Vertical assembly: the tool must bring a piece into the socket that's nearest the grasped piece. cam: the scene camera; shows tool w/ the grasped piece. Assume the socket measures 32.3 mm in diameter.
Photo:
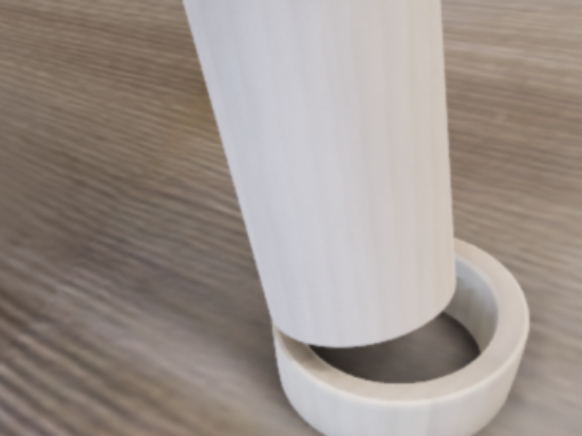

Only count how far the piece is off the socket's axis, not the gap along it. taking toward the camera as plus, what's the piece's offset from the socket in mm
+2.0 mm
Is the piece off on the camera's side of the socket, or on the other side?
the camera's side
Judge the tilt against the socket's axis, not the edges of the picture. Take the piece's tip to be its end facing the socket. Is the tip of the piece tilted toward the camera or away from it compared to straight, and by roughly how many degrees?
Toward the camera, 11°
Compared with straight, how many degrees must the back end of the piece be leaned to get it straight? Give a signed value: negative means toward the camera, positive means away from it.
-11°
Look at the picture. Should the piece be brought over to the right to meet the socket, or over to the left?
right
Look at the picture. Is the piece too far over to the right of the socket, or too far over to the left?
left
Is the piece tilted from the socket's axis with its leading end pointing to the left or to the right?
right
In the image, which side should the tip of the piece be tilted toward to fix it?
Left
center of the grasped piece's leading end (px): [358, 291]
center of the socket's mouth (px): [393, 305]
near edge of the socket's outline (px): [392, 383]
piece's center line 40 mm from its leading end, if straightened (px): [360, 42]
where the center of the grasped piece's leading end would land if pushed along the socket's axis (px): [358, 313]
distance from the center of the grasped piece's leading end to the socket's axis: 6.2 mm
